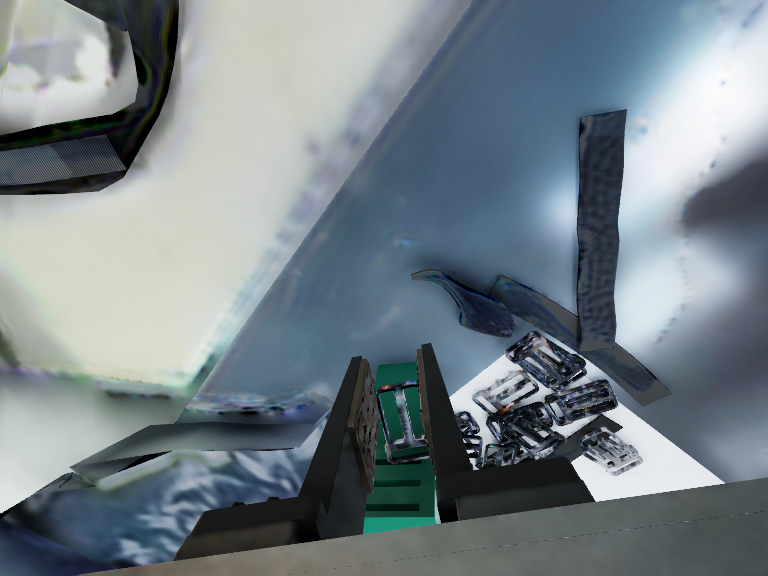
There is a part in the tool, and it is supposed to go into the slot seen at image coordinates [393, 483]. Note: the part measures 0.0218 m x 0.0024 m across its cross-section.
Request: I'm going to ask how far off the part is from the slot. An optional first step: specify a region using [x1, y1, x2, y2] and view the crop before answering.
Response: [360, 370, 510, 520]
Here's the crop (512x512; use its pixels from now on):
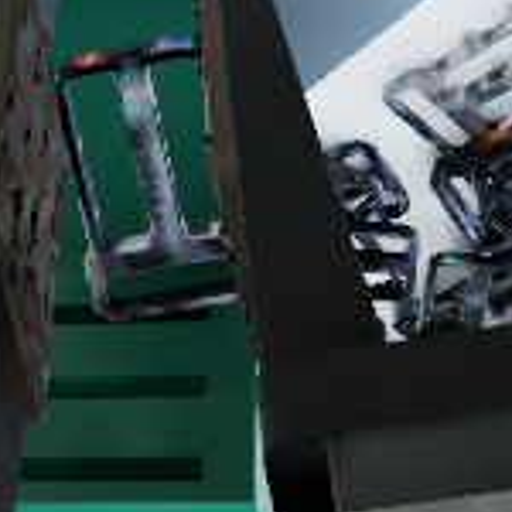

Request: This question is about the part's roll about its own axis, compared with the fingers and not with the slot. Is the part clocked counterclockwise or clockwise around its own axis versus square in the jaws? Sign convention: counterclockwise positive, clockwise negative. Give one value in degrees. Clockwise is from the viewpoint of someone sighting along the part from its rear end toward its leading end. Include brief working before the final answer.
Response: Across its leading end, its midline runs from (101, 319) to (270, 289)
Square in the fingers, that would run from (101, 318) to (270, 291)
So it's rolled about 2° counterclockwise
Answer: 2

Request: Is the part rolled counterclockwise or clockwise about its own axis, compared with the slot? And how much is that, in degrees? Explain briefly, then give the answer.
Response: Across its leading end, its midline runs from (101, 319) to (270, 289)
Matched to the slot, that would run from (102, 310) to (270, 299)
So it's rolled about 9° counterclockwise
Answer: Counterclockwise, 9 degrees

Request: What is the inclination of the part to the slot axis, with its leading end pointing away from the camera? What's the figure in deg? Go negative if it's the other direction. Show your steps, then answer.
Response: If it were straight, the part would be seen about 39° from end-on
It's seen about 52° from end-on
Its rear end leans 52 - 39 = 13° away from the camera, so its leading end points toward the camera
Answer: -13

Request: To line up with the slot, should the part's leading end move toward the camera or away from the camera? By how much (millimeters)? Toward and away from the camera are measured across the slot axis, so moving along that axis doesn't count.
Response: Toward, 4.0 mm

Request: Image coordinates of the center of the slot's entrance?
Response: (115, 387)

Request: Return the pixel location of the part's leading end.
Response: (185, 304)

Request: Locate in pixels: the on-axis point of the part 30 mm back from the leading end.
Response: (135, 92)

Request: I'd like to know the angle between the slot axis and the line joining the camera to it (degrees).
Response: 37 degrees

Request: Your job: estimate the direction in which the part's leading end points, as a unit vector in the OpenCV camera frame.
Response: [0.22, 0.94, 0.26]

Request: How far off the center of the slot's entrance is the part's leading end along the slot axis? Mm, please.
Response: 5.2 mm

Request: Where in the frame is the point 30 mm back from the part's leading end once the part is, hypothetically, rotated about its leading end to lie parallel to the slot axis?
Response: (140, 129)

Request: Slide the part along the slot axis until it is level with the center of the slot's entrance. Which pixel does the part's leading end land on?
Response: (192, 332)
